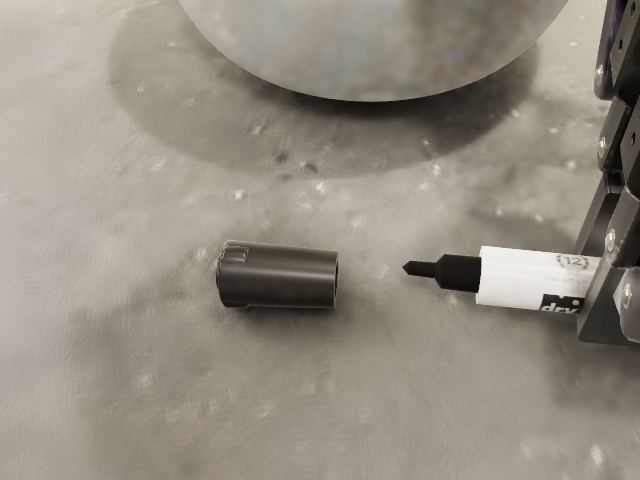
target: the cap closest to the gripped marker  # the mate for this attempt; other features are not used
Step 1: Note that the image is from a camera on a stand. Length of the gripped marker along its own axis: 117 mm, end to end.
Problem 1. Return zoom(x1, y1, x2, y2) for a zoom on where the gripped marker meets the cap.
zoom(300, 120, 550, 370)
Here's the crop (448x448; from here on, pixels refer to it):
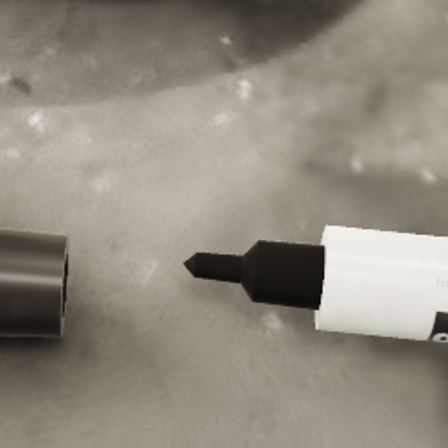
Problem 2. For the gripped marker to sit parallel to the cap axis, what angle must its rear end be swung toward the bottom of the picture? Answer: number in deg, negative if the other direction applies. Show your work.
Leading end at (182, 263)
30 mm back along its center line: (382, 283)
If it were straight, that would be at (381, 276)
The difference has a component of 7.2 px toward the bottom of the picture
At about 6.63 px/mm, that's 7.2 / 6.63 = 1.1 mm
Its rear end leans asin(1.1 / 30) = 2° that way, so its leading end points toward the top of the picture
Final answer: -2
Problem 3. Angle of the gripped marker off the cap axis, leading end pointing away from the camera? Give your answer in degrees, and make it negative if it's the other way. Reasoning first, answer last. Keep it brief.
Leading end at (182, 263)
30 mm back along its center line: (382, 283)
If it were straight, that would be at (381, 276)
The difference has a component of 1.9 px nearer to the camera
At about 1.22 px/mm, that's 1.9 / 1.22 = 1.6 mm
Its rear end leans asin(1.6 / 30) = 3° that way, so its leading end points further from the camera
Final answer: 3
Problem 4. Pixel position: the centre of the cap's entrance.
(64, 285)
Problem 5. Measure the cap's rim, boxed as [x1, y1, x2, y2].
[61, 252, 67, 320]
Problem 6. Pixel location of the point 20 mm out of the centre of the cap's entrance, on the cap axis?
(193, 294)
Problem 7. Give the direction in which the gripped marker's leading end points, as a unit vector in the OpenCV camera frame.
[-0.99, -0.10, 0.13]
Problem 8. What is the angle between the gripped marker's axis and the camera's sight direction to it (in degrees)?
89
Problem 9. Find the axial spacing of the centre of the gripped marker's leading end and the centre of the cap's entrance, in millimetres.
18.0
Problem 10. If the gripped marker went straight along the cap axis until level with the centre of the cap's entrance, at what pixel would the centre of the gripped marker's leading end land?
(65, 255)
